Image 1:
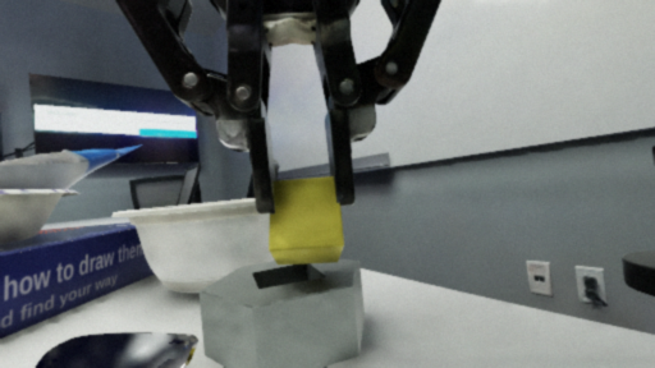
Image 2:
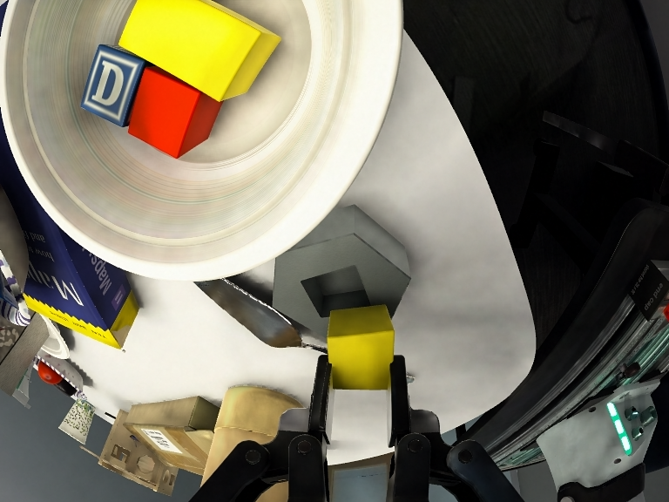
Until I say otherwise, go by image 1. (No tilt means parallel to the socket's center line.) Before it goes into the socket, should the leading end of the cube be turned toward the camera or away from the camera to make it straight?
away
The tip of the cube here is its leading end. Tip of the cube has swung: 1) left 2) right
1
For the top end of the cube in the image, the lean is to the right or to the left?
right
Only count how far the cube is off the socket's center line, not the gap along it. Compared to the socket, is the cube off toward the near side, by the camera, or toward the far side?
Toward the near side, 18 mm.
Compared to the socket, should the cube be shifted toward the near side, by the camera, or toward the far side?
Toward the far side, 18 mm.
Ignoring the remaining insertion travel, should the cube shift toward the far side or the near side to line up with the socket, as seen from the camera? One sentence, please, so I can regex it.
It should shift toward the far side.
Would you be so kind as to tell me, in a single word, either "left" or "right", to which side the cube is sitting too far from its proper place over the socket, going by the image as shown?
right
